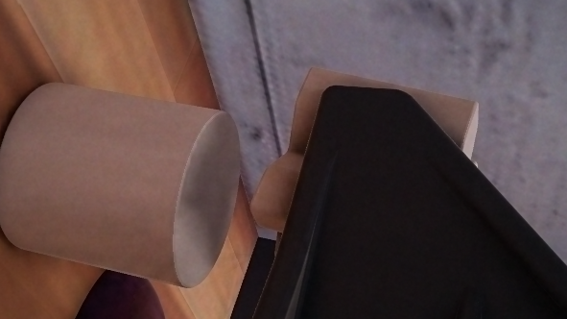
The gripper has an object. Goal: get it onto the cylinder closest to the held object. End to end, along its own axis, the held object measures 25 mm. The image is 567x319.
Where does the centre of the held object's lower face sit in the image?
(295, 172)

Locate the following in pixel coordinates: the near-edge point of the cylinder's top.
(179, 196)

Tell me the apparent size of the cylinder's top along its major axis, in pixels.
182 px

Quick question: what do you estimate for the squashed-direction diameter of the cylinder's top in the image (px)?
57 px

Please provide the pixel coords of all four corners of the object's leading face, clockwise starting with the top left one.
(311, 62), (334, 144), (281, 272), (247, 207)

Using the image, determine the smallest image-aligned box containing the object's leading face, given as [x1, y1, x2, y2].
[247, 62, 334, 272]

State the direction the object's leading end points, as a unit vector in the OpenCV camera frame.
[-0.90, -0.24, 0.37]

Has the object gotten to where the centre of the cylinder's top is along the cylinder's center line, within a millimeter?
no

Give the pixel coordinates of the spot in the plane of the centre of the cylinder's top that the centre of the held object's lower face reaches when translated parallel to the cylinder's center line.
(223, 158)

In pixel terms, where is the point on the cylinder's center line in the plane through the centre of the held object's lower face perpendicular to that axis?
(284, 215)

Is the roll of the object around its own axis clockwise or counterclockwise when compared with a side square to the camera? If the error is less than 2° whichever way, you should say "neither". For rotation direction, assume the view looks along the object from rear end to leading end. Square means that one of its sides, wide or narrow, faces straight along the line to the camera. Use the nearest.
clockwise

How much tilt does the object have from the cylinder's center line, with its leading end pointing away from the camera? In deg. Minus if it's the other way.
+6

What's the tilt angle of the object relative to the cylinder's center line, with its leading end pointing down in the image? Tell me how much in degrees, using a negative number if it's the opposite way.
-4

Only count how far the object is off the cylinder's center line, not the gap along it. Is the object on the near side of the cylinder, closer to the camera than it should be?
No

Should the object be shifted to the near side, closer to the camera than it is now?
Yes
